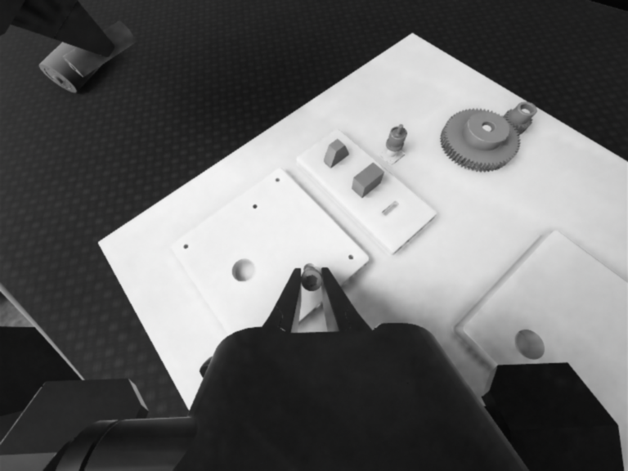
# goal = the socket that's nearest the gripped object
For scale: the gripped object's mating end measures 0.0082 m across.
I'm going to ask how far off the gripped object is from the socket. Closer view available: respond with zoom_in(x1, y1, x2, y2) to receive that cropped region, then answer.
zoom_in(260, 210, 360, 310)
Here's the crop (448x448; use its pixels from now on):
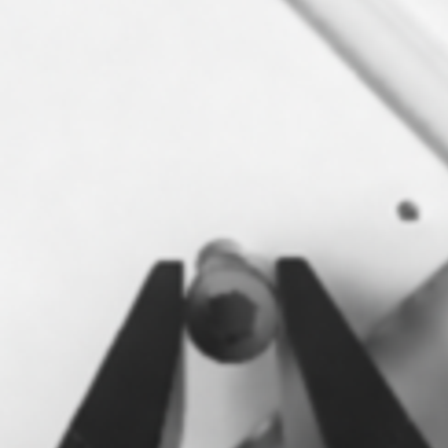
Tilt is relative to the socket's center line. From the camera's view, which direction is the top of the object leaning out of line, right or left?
Right
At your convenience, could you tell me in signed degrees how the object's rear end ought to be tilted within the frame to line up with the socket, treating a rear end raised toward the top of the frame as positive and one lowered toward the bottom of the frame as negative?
+24°
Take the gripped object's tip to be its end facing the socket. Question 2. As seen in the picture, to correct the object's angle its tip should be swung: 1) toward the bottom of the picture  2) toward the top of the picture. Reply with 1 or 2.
1
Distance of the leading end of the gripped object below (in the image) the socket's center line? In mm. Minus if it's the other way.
2.9
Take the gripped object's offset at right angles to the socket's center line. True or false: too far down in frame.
True
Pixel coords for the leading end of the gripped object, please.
(226, 277)
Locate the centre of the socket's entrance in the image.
(223, 264)
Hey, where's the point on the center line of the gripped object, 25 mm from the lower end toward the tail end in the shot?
(231, 312)
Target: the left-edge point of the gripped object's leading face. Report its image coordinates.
(199, 278)
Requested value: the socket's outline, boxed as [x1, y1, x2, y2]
[196, 238, 250, 291]
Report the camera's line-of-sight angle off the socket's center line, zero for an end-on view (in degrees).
14°
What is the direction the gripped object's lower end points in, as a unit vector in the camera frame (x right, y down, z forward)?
[-0.04, -0.05, 1.00]
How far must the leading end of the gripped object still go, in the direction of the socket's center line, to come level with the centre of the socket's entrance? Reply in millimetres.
Can't tell exactly from nearly end-on: about 0 to 11 mm. A look from the side would settle it.
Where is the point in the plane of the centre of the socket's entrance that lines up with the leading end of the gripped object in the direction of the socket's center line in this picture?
(227, 282)
